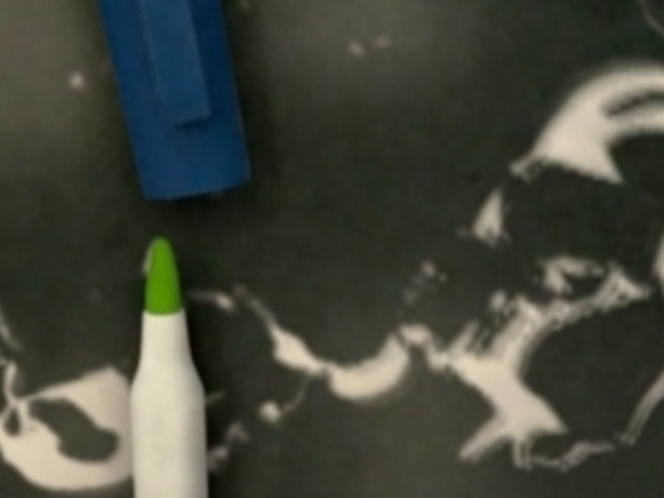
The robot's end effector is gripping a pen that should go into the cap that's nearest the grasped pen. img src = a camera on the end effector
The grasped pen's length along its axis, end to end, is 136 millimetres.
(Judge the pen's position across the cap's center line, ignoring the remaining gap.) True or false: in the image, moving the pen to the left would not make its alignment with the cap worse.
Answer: False
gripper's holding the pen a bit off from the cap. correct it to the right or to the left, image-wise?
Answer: to the right
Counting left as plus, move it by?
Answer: -5 mm
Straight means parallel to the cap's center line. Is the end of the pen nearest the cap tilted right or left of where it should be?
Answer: right
